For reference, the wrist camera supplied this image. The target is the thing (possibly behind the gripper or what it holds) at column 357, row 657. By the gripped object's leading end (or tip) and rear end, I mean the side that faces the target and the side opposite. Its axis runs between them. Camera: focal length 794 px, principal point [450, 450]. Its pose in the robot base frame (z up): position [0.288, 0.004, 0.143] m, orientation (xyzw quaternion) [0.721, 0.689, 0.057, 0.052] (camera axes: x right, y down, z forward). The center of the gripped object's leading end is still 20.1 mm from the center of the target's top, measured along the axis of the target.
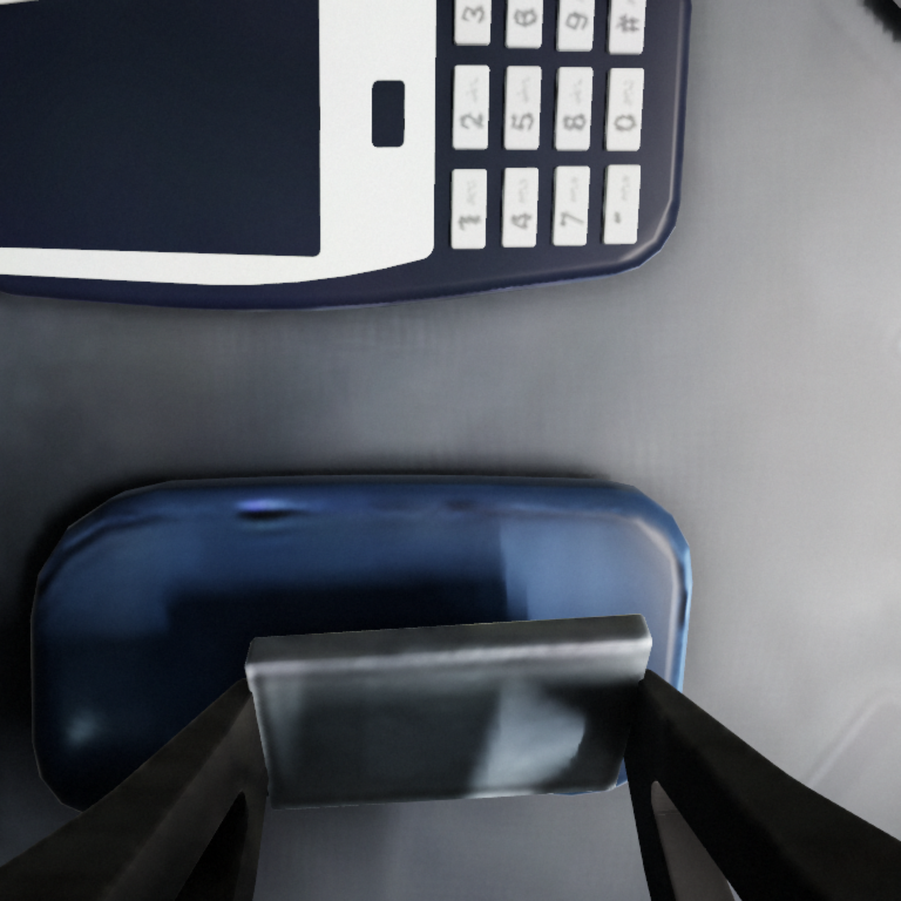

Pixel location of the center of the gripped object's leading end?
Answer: [448, 701]

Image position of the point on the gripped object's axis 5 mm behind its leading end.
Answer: [449, 729]

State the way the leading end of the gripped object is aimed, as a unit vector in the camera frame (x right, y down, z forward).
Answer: [-0.03, -0.51, 0.86]

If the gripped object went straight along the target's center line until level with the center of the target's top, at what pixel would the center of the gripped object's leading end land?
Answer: [447, 645]

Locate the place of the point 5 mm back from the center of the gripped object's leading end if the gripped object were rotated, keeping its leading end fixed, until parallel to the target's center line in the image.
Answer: [448, 718]

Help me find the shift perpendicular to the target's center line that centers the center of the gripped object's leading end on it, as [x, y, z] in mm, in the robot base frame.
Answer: [1.4, -15.0, 0.0]

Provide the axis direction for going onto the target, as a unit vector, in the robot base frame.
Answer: [0.00, 0.00, -1.00]

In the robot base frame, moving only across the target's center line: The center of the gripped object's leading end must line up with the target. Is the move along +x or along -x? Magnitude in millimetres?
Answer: +x, 1 mm

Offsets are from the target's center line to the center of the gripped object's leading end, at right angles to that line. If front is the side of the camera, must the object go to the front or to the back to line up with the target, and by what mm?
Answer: To the back, 4 mm.

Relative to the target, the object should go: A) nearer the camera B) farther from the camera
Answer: B

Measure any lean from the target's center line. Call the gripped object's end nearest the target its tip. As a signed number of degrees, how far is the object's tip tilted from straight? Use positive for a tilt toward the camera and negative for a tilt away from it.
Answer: +21°

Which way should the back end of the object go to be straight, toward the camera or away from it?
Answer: Toward the camera, by 21°.

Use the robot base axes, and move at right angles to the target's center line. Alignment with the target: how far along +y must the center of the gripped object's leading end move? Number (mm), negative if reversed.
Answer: -15
